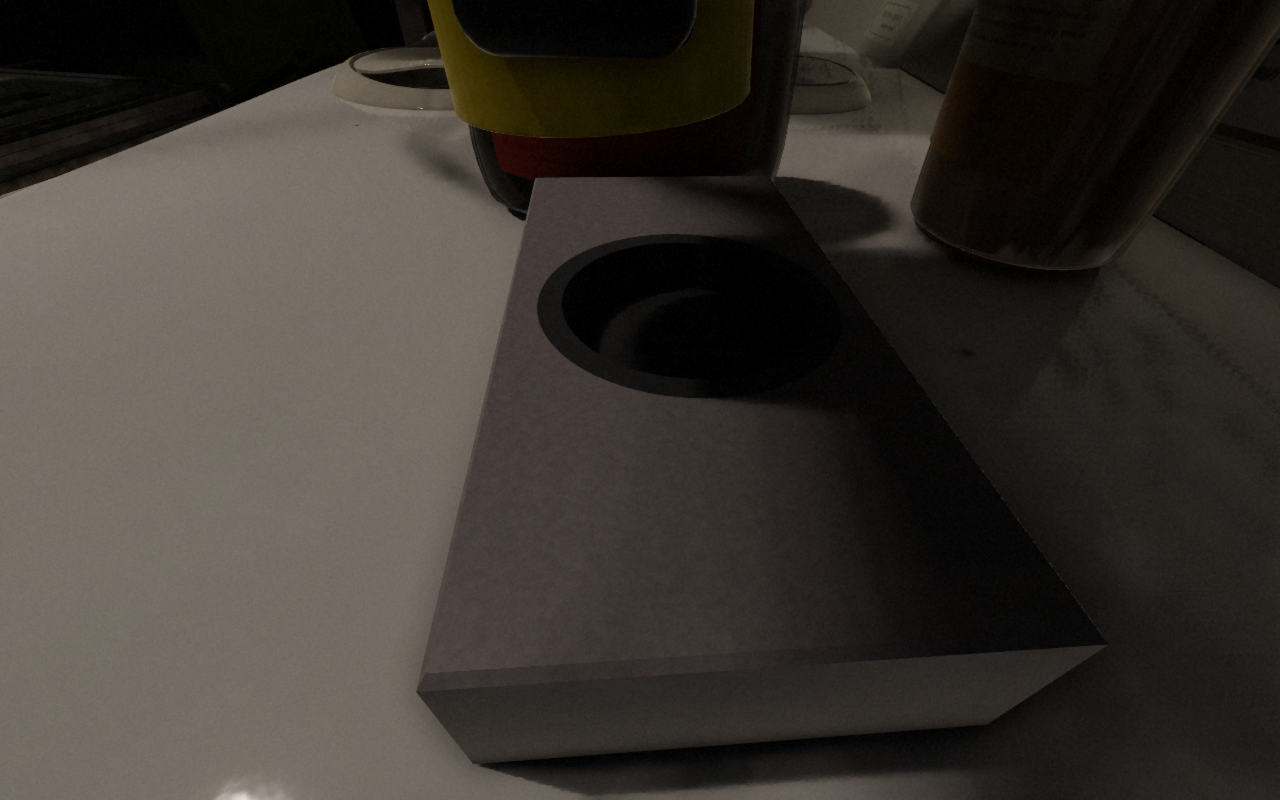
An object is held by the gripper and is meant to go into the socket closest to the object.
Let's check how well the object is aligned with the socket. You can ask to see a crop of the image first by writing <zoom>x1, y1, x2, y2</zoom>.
<zoom>200, 0, 980, 780</zoom>
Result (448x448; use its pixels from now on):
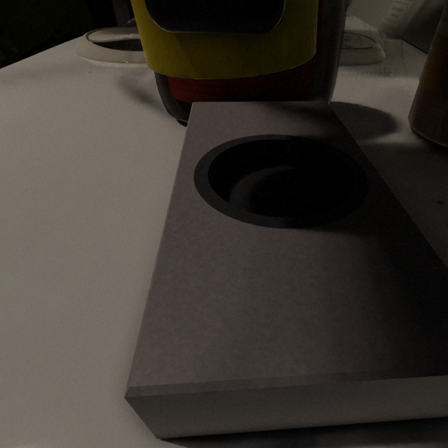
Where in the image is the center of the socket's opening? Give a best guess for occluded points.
(279, 171)
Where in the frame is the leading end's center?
(231, 54)
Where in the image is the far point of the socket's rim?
(277, 139)
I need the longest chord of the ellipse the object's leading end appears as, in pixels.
169 px
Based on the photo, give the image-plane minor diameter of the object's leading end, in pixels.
40 px
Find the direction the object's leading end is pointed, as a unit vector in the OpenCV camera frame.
[0.05, 0.74, 0.68]
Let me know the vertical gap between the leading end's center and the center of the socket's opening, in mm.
30.4 mm
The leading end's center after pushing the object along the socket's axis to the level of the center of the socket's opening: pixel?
(234, 166)
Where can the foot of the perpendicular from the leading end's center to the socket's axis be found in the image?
(290, 58)
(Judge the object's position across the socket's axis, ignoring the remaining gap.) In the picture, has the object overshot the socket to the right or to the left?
It has overshot to the left.
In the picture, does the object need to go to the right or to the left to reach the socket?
It needs to go to the right.
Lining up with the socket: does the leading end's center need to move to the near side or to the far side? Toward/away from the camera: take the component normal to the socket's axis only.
Near side
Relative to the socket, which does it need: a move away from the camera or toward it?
toward
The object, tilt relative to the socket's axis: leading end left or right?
Right
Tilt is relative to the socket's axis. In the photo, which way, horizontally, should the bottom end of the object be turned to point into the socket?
Left
